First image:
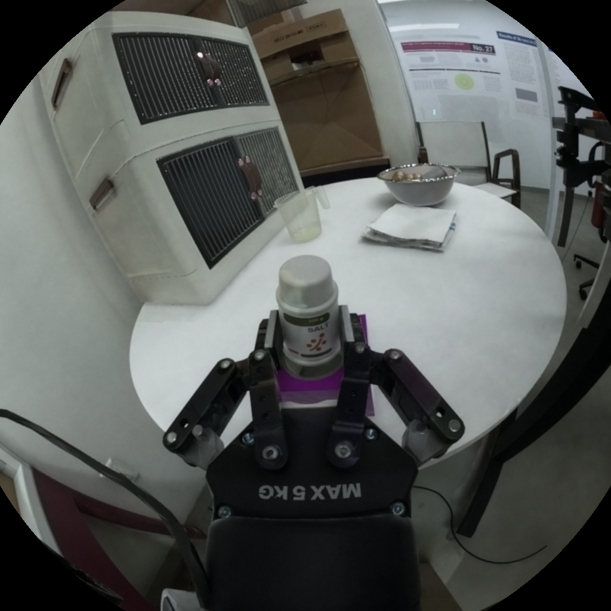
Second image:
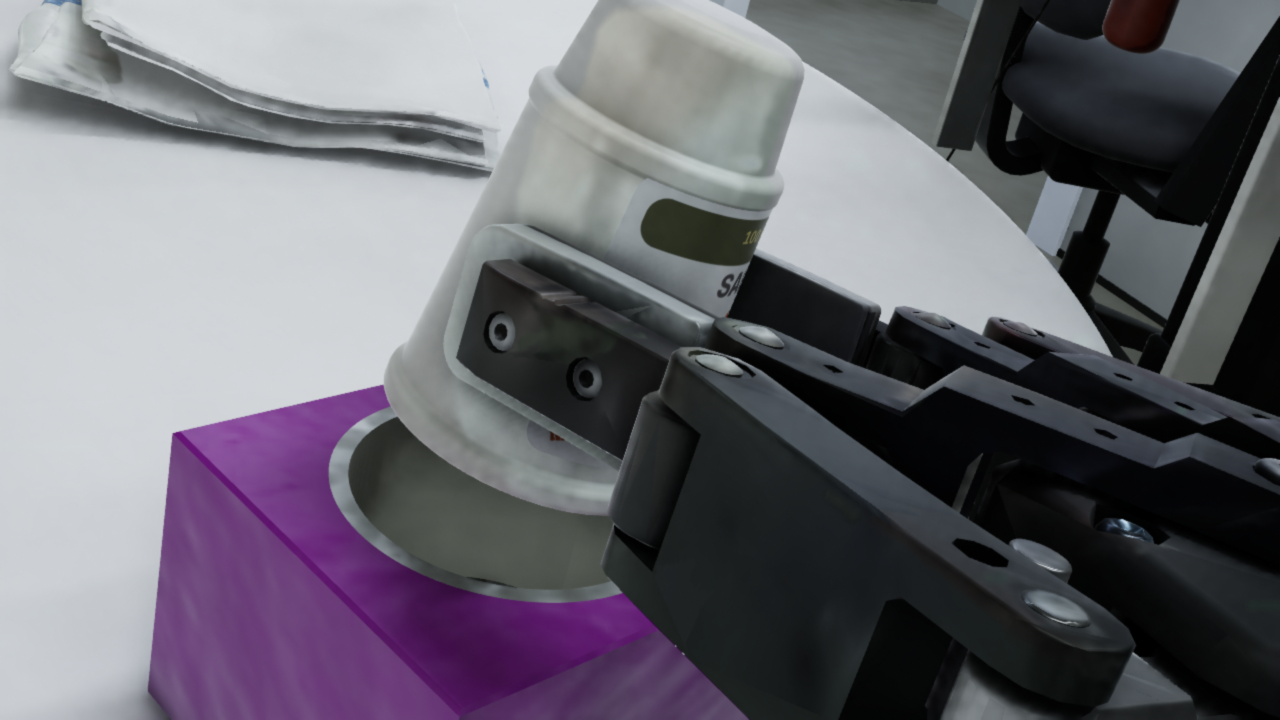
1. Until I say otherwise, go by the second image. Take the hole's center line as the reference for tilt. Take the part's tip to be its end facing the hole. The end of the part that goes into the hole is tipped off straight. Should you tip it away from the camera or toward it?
away

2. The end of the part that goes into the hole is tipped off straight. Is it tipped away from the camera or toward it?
toward

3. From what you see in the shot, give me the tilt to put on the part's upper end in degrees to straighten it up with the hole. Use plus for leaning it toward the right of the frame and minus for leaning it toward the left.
-10°
